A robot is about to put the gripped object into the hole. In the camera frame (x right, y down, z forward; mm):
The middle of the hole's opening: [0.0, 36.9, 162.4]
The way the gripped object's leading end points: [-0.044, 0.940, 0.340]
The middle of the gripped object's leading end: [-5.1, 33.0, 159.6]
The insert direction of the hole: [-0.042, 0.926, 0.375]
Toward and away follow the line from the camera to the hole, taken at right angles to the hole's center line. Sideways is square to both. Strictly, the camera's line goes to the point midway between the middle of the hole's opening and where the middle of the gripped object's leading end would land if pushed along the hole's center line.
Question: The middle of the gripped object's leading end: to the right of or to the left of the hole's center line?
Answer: Left
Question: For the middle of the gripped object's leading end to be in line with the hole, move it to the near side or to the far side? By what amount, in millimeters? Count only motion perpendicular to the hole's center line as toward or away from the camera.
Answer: Far side, 1 mm
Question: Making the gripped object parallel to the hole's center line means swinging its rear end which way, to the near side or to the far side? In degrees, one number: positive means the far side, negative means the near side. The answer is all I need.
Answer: -2.2
